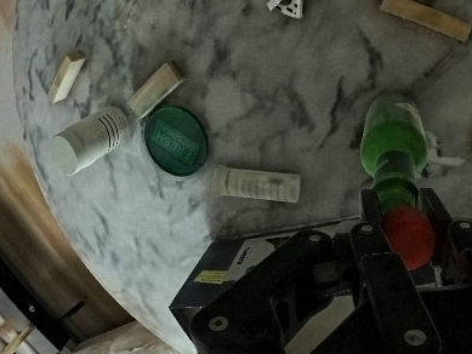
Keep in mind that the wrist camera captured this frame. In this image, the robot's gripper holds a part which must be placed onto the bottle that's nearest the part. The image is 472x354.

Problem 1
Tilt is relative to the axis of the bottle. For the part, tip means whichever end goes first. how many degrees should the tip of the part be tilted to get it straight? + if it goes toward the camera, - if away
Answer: +6°

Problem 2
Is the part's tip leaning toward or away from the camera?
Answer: It's leaning away from the camera.

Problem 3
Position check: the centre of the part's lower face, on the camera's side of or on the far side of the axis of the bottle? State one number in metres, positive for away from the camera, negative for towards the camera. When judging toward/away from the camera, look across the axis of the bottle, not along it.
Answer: -0.006

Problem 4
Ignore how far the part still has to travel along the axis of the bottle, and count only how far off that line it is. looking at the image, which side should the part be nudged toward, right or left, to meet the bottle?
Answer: left

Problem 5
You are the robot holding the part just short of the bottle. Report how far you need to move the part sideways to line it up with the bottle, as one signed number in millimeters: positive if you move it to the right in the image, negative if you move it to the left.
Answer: -4 mm

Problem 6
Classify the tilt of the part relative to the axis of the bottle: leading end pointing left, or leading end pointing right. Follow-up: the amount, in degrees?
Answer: Left, 10°

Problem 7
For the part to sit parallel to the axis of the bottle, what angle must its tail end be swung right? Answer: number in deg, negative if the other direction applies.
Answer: -10

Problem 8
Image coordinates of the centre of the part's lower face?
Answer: (402, 230)

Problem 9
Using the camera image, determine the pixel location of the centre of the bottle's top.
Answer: (394, 216)

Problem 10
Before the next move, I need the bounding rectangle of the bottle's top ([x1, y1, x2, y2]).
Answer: [374, 199, 415, 233]

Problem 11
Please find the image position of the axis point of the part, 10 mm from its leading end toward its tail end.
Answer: (406, 241)

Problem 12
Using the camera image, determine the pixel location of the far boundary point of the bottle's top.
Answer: (394, 234)

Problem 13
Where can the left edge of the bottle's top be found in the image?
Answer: (373, 217)

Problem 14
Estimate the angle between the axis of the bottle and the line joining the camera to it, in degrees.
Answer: 33°

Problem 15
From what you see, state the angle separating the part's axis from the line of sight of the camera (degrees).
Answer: 30°

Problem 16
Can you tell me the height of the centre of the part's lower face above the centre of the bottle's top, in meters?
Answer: 0.021 m

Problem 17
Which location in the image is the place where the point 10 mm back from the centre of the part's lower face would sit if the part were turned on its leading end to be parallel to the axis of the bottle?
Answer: (402, 244)

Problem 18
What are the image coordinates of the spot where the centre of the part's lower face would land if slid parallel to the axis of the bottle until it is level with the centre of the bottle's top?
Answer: (401, 205)

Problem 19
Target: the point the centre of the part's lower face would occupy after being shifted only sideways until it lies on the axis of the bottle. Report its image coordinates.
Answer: (394, 241)

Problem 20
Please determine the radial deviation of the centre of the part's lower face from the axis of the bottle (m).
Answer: 0.007 m
